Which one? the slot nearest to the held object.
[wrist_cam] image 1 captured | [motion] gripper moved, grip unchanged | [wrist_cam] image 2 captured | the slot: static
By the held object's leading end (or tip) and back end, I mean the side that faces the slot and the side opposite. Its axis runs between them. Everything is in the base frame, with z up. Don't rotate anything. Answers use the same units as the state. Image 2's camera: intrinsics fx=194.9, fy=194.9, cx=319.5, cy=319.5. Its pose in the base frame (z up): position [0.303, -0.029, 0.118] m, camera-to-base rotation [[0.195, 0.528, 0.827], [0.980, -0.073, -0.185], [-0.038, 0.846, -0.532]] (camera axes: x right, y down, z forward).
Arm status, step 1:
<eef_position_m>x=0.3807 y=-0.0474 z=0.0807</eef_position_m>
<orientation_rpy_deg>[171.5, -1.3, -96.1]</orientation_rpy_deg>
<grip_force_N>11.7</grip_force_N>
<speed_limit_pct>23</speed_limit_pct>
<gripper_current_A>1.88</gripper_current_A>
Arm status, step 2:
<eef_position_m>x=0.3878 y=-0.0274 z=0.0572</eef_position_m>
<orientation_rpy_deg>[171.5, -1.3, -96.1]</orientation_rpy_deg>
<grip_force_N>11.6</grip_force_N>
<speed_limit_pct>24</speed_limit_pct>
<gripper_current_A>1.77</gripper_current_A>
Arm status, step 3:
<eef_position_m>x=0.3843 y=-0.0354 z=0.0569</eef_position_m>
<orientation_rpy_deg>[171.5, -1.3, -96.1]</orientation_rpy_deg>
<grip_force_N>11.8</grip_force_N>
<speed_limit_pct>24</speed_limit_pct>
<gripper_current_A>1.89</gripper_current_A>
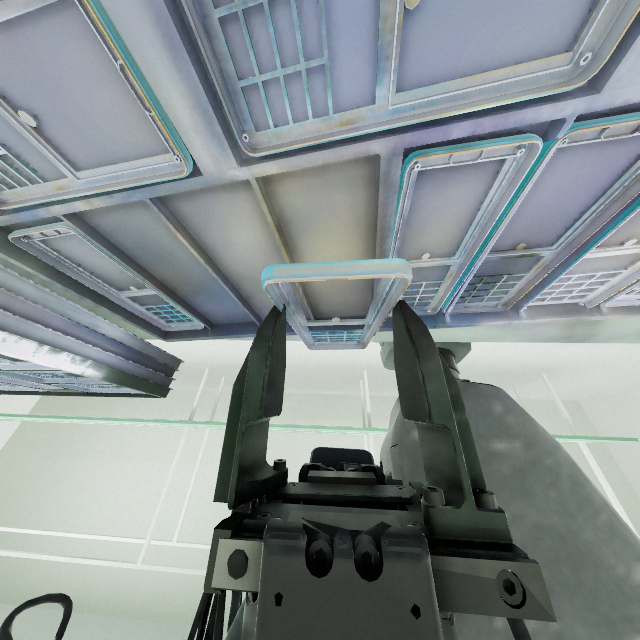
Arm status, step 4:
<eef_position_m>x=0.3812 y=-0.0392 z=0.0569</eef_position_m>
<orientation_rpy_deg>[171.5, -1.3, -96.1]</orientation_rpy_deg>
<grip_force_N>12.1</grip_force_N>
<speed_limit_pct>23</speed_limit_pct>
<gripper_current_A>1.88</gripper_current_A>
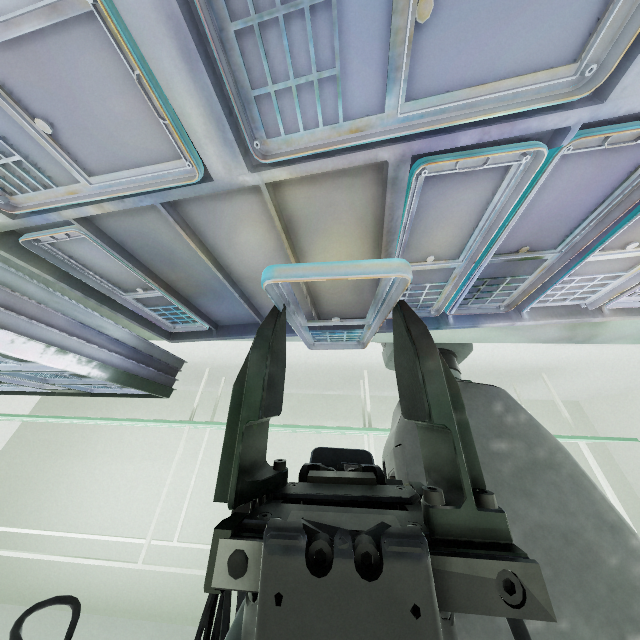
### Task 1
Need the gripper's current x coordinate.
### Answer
0.3812 m
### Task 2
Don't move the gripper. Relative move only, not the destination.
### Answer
x=0.0000 y=0.0000 z=0.0000
